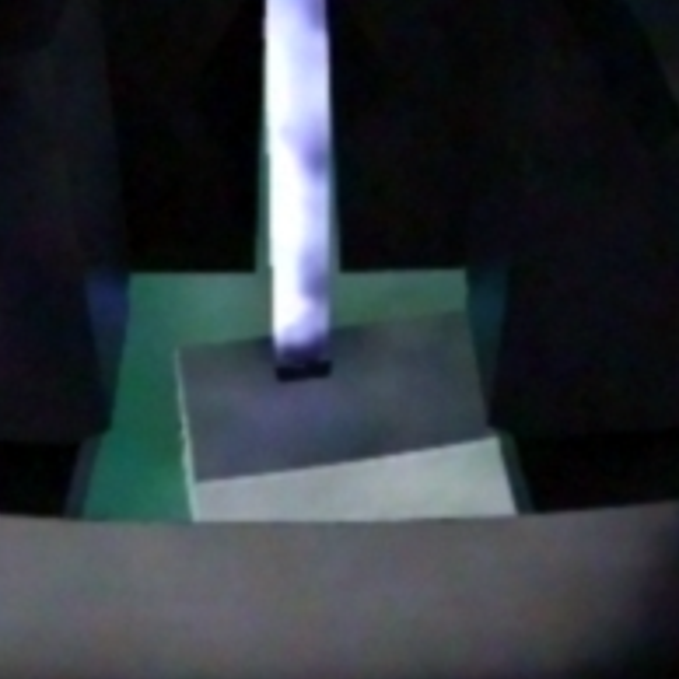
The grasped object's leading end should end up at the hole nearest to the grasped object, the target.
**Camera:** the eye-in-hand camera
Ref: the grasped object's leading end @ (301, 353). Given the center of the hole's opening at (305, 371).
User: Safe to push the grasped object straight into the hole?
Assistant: No. Turn the grasped object 10° counterclockwise, as seen from its tail end. Shift the grasped object 2 mm towards the camera. Then slide it straight in.
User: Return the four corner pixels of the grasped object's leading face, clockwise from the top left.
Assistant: (275, 348), (326, 347), (327, 358), (275, 359)
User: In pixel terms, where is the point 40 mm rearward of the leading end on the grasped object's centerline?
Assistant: (297, 91)
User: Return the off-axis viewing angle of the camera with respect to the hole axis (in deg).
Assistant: 44°
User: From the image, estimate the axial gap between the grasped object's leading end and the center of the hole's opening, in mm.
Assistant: 2 mm
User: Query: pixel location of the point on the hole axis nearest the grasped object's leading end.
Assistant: (305, 363)
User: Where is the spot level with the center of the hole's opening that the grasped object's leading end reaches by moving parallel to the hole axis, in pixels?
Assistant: (301, 361)
